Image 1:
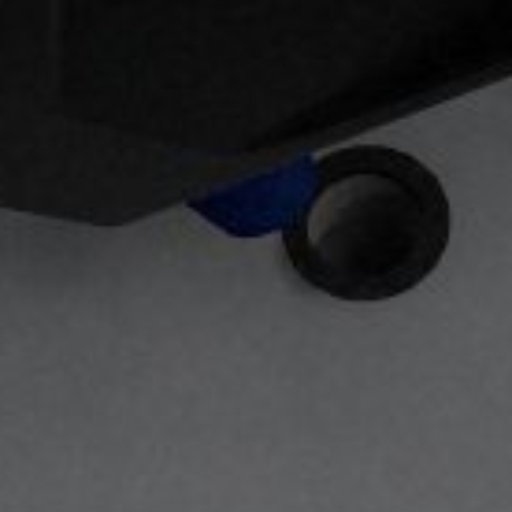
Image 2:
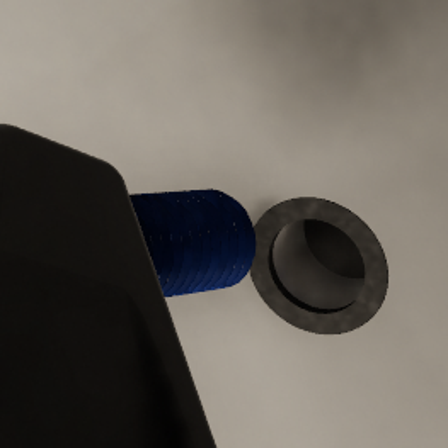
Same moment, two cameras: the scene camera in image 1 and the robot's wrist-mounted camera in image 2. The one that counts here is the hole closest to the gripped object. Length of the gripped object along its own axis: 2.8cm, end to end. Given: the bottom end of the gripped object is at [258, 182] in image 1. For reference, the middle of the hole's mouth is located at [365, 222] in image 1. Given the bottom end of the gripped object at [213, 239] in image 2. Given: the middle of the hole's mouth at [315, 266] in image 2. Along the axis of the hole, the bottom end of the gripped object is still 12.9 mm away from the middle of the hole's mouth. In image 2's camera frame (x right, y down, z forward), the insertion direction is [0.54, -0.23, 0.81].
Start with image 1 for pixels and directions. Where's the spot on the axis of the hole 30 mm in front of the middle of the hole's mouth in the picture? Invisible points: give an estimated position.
[367, 21]
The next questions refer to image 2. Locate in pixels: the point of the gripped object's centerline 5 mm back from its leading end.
[178, 242]
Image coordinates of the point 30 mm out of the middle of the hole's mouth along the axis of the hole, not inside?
[170, 407]
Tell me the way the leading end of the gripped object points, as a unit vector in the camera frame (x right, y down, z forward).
[0.68, 0.02, 0.74]
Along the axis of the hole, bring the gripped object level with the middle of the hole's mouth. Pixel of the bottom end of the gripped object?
[271, 192]
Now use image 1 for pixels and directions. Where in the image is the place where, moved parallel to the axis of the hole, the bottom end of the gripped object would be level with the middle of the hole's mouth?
[270, 250]
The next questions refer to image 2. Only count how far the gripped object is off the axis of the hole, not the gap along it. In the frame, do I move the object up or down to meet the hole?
down
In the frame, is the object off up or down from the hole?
up
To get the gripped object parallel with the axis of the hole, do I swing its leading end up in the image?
Yes
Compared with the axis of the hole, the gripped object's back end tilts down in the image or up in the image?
Up
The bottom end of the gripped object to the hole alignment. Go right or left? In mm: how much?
Right, 4.5 mm
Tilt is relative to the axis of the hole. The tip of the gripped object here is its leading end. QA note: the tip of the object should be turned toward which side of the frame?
Left
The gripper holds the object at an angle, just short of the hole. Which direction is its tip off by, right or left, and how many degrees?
Right, 11 degrees
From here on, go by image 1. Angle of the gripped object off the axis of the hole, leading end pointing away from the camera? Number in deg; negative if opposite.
5
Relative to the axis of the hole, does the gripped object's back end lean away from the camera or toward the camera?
Toward
